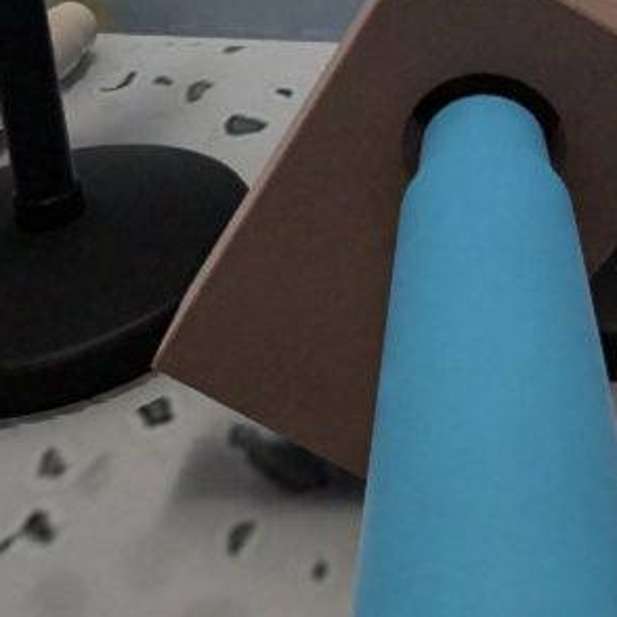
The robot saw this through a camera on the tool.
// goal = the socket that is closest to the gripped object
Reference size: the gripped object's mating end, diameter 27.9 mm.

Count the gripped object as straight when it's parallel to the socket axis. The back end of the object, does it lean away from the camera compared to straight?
Yes
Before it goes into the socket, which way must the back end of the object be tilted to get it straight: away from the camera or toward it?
The back end must be tilted 5° toward the camera.
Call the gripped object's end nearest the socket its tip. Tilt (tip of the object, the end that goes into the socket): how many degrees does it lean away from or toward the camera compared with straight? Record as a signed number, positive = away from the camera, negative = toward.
-5°
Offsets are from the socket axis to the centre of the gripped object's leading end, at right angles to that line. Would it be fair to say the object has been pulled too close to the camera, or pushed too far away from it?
pulled
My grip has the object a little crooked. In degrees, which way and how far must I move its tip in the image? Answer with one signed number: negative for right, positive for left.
-4°
